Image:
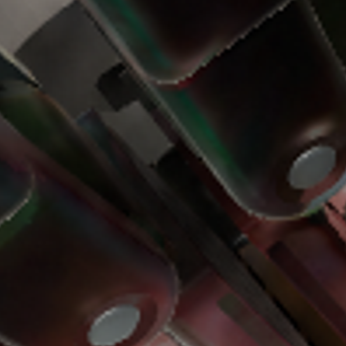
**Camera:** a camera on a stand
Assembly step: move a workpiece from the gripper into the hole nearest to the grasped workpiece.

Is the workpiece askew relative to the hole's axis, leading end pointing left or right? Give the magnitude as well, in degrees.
left, 2 degrees
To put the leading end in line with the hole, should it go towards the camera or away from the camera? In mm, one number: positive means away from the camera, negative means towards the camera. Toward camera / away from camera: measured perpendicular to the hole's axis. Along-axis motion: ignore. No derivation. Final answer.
-8.6
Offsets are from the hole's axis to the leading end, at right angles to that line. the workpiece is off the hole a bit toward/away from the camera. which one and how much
away, 8.6 mm
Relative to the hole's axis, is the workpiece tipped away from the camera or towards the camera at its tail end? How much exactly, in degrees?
away, 16 degrees
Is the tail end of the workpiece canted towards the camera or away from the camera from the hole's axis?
away
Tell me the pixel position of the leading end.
(174, 152)
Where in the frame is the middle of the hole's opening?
(124, 83)
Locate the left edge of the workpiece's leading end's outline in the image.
(148, 172)
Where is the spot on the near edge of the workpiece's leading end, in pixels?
(169, 145)
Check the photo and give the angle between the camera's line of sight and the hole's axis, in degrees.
57 degrees
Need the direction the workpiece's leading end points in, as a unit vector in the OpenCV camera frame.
[-0.64, -0.76, 0.07]
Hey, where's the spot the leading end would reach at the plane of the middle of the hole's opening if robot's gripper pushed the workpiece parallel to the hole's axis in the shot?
(150, 121)
